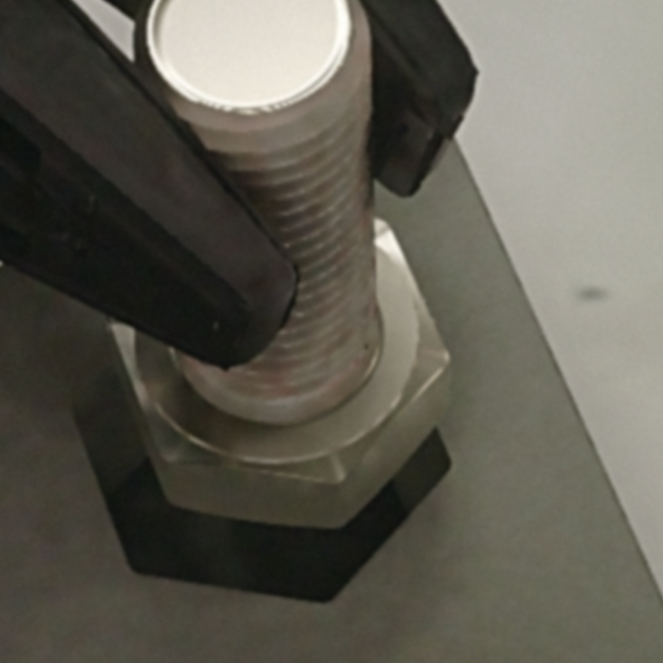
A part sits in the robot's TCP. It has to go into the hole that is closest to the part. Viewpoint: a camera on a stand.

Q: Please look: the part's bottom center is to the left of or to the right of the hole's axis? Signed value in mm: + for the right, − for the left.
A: 1.6
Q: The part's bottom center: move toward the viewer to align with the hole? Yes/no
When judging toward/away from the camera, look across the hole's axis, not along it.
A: Yes
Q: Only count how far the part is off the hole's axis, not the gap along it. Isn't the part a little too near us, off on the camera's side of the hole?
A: No
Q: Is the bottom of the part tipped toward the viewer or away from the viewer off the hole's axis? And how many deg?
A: Toward, 2°
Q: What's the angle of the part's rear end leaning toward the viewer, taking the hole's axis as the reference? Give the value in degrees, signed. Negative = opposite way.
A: -2
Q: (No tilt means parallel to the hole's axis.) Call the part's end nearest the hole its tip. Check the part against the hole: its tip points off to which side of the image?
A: Right
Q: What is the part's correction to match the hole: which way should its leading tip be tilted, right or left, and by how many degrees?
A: Left, 3 degrees
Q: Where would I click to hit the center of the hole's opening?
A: (260, 435)
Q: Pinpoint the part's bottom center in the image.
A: (281, 392)
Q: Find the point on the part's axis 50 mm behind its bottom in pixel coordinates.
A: (249, 30)
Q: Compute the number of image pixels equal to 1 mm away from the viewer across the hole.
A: 11.3
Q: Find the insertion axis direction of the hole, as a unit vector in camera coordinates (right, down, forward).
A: [-0.02, 0.42, 0.91]
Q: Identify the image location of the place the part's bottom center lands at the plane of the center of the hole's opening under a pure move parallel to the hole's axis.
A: (280, 415)
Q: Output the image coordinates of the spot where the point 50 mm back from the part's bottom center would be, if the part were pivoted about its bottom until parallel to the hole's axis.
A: (294, 50)
